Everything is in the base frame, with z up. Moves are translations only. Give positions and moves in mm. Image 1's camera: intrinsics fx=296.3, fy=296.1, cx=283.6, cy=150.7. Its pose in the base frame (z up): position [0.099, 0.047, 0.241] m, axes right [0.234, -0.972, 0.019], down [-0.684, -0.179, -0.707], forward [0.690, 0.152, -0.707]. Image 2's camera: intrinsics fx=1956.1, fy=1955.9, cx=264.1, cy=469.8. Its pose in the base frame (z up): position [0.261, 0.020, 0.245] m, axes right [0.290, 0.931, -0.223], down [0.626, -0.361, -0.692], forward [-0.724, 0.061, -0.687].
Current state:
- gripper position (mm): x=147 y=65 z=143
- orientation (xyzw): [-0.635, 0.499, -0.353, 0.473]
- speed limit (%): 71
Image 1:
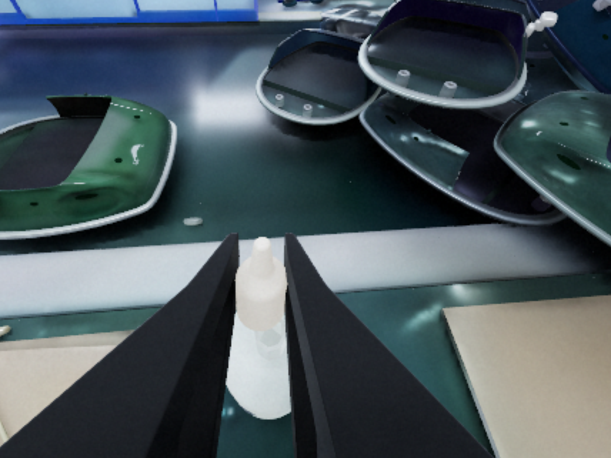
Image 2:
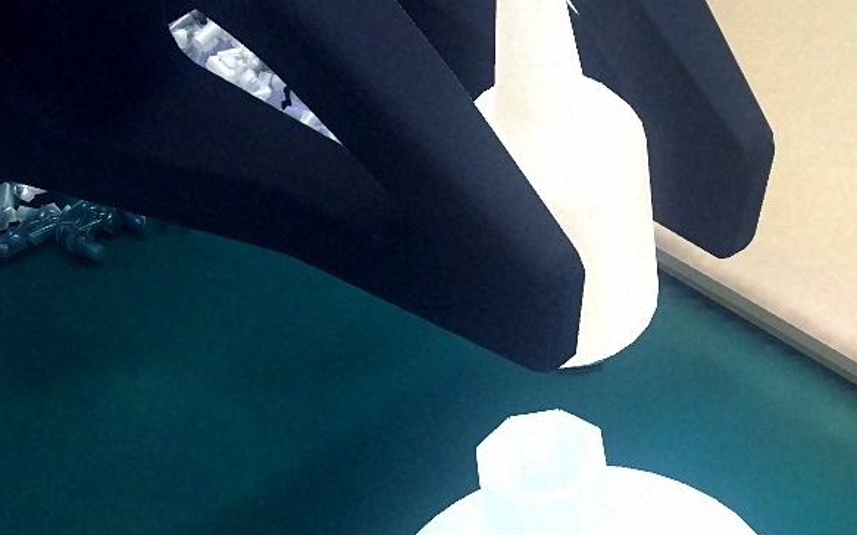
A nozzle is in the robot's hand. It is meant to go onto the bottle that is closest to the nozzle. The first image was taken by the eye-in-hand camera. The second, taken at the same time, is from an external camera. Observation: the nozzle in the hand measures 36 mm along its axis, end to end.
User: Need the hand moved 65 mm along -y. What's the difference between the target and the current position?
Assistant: x=0 y=-65 z=0
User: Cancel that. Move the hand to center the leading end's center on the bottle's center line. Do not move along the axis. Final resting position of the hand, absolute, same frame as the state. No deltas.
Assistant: x=145 y=61 z=143
